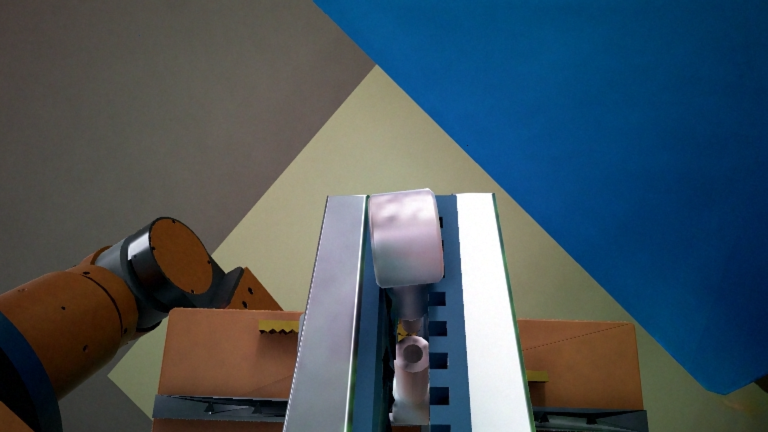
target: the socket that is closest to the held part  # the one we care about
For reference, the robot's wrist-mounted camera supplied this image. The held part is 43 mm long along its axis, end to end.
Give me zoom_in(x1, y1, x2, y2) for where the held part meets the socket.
zoom_in(310, 200, 490, 380)
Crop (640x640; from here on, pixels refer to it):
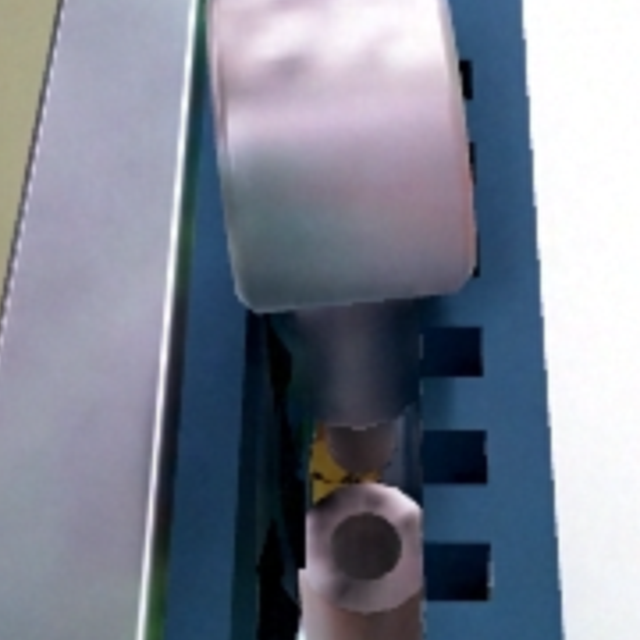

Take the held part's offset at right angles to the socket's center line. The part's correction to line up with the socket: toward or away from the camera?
Toward

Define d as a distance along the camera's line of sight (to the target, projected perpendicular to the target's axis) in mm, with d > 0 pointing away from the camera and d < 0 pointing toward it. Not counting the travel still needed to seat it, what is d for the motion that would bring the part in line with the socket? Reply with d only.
-3.9

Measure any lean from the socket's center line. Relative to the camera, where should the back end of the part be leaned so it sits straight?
Away from the camera

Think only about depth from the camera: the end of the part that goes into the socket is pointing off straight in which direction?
Away from the camera

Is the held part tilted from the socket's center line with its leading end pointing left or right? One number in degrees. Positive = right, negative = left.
+3

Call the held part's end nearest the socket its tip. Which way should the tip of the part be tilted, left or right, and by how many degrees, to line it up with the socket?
Left, 3 degrees

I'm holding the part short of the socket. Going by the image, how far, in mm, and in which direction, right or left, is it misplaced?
0.9 mm, left

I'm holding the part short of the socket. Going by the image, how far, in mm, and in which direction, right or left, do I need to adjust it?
0.9 mm, right

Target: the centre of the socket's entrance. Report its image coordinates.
[365, 547]

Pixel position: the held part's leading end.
[361, 442]

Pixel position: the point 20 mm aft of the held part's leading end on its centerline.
[351, 311]

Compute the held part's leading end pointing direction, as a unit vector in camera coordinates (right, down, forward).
[0.06, 0.41, 0.91]

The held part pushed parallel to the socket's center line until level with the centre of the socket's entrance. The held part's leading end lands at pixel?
[357, 466]
